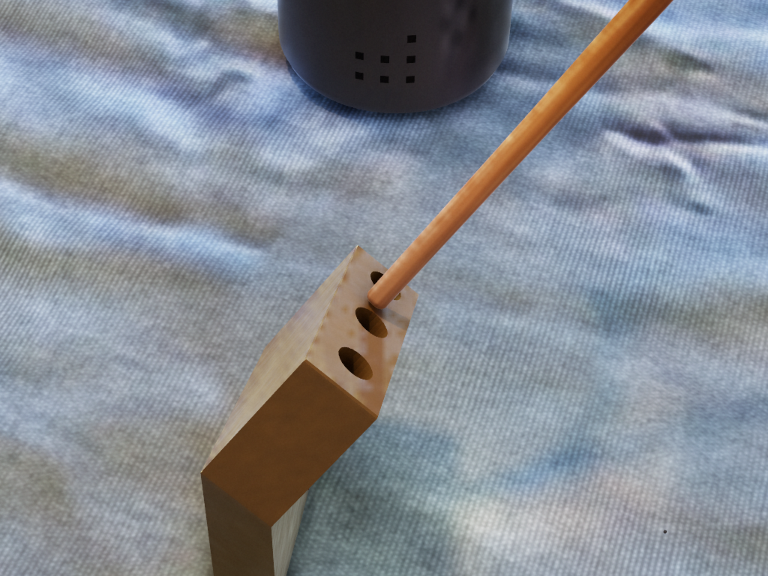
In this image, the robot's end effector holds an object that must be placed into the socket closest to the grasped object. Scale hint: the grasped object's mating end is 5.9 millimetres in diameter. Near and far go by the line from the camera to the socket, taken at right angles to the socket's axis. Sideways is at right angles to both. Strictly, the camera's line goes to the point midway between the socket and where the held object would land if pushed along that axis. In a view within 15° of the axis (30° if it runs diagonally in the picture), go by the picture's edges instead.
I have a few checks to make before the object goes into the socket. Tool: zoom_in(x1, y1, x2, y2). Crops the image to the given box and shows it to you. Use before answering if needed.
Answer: zoom_in(310, 210, 460, 360)
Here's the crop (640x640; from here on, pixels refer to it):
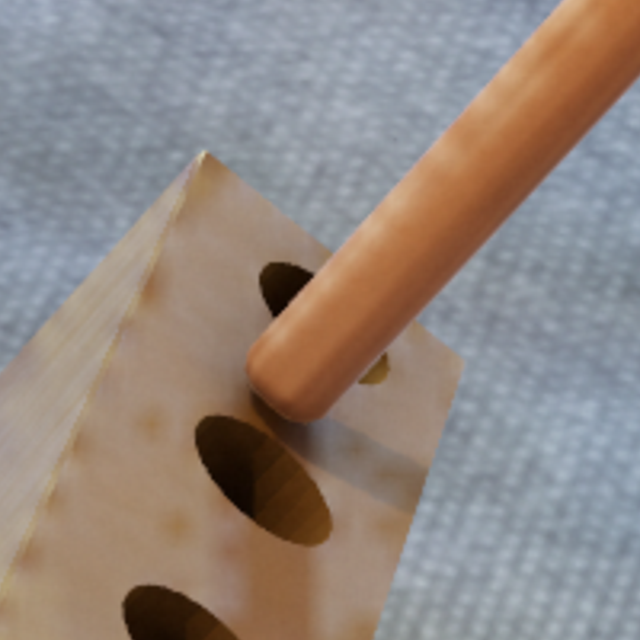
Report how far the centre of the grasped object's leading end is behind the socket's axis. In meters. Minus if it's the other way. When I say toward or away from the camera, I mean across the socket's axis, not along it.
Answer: 0.0067
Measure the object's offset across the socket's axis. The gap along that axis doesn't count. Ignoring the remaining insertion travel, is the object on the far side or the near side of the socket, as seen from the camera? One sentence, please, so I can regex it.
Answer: It is on the far side.
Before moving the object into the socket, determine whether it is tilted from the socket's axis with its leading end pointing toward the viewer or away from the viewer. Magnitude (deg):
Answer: toward, 16 deg
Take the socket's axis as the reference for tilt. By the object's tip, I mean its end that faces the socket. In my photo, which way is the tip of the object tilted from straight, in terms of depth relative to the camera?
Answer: Toward the camera
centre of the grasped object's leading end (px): (270, 400)
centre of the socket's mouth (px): (263, 480)
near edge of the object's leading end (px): (264, 406)
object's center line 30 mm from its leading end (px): (631, 6)
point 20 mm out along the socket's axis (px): (491, 236)
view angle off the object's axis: 81 deg
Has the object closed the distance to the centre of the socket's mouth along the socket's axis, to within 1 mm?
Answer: yes
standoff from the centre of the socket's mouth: 0.0007 m
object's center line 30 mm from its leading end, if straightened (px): (611, 34)
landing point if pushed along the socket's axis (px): (262, 409)
